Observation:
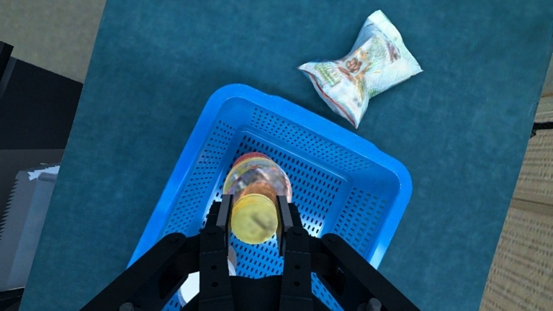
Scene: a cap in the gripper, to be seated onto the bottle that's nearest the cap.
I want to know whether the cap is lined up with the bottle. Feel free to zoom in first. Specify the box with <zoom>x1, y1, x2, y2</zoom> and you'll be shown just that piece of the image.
<zoom>210, 170, 310, 270</zoom>
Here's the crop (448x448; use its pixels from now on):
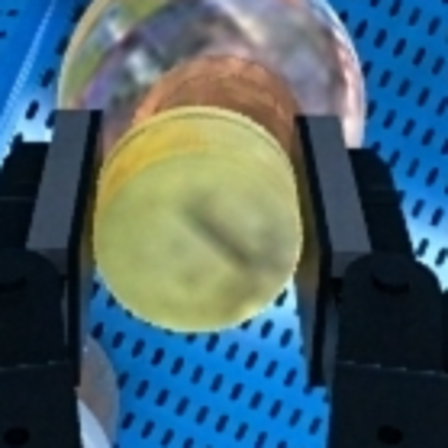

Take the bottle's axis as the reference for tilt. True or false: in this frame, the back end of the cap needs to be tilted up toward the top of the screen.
True

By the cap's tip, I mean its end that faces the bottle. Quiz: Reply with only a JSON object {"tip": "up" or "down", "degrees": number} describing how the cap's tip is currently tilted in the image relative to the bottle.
{"tip": "up", "degrees": 14}

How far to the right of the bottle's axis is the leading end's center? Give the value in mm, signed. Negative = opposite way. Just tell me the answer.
-4.2

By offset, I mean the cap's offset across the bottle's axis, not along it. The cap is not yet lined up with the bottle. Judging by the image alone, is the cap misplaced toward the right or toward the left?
Toward the left

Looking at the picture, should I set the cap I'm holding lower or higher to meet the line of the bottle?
higher

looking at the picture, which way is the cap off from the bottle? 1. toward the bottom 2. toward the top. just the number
1

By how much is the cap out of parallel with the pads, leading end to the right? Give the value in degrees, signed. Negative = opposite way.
0

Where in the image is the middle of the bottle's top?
(221, 159)

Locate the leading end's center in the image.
(196, 197)

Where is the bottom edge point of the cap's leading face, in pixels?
(197, 286)

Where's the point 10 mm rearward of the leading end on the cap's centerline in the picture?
(197, 230)

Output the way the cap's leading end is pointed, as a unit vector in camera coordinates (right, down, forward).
[-0.08, -0.26, 0.96]

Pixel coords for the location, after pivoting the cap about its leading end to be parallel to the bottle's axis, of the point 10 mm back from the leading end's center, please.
(197, 214)

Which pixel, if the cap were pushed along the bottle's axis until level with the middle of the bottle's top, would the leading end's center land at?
(196, 170)
